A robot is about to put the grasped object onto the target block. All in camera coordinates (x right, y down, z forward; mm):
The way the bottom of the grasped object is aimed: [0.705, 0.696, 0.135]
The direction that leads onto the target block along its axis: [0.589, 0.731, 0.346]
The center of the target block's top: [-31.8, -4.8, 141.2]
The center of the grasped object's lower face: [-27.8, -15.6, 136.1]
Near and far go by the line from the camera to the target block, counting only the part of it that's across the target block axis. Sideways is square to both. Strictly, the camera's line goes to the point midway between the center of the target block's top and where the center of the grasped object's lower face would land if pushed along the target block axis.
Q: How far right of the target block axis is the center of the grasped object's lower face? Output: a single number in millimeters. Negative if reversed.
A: 9.5
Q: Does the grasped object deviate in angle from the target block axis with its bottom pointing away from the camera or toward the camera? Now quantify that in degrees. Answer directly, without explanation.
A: Toward, 13°
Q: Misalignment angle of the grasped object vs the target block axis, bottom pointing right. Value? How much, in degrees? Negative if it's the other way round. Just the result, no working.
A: 5
